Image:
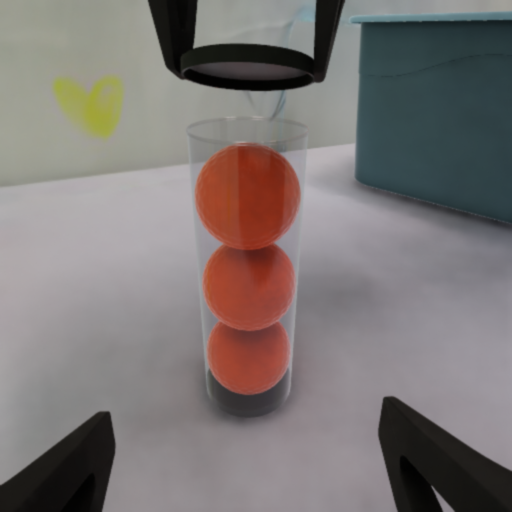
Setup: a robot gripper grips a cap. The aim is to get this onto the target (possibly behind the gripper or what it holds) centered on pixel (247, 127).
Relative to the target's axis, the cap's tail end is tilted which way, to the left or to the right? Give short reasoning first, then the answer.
Leading end at (248, 78)
10 mm back along its center line: (249, 47)
If it were straight, that would be at (248, 46)
The difference has a component of 1.0 px to the right
At about 2.91 px/mm, that's 1.0 / 2.91 = 0.3 mm
Its tail end leans asin(0.3 / 10) = 2° that way, so its leading end points to the left
Answer: Right
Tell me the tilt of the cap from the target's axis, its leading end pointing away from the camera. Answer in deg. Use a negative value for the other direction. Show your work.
If it were straight, the cap would be seen about 85° from end-on
It's seen about 101° from end-on
Its tail end leans 101 - 85 = 16° further from the camera, so its leading end points nearer to the camera
Answer: -16
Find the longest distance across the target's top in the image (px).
124
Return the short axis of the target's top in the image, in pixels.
26
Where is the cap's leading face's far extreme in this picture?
(248, 90)
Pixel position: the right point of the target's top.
(309, 127)
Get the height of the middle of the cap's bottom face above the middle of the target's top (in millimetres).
16.7
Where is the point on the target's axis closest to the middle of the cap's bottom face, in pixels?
(247, 78)
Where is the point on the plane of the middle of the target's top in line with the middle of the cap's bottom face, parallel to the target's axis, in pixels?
(248, 127)
